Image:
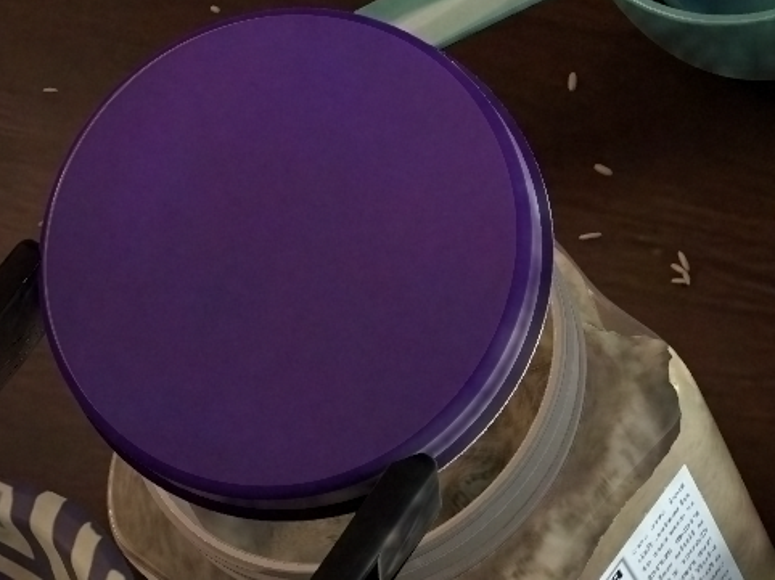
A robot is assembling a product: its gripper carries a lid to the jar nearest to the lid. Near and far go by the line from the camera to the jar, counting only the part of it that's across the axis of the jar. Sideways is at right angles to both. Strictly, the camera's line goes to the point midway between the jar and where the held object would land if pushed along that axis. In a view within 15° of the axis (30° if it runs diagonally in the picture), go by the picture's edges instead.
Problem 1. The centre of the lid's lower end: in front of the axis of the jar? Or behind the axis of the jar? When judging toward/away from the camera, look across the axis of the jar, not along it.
Behind

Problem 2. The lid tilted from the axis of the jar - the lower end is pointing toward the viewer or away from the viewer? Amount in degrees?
Away, 13°

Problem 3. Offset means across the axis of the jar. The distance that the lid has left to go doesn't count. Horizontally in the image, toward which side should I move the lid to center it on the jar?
The left.

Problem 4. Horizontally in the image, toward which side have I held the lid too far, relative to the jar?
The right.

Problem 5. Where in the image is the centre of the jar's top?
[343, 358]

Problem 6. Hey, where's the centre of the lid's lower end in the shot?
[299, 264]

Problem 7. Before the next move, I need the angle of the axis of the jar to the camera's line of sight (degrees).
31°

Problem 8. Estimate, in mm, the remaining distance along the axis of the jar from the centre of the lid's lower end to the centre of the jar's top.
32.1 mm

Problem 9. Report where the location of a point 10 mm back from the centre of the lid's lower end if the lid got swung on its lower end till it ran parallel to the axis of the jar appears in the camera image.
[282, 239]

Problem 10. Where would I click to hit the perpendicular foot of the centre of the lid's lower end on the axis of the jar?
[290, 284]

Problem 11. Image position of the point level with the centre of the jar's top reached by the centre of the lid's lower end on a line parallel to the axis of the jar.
[351, 338]
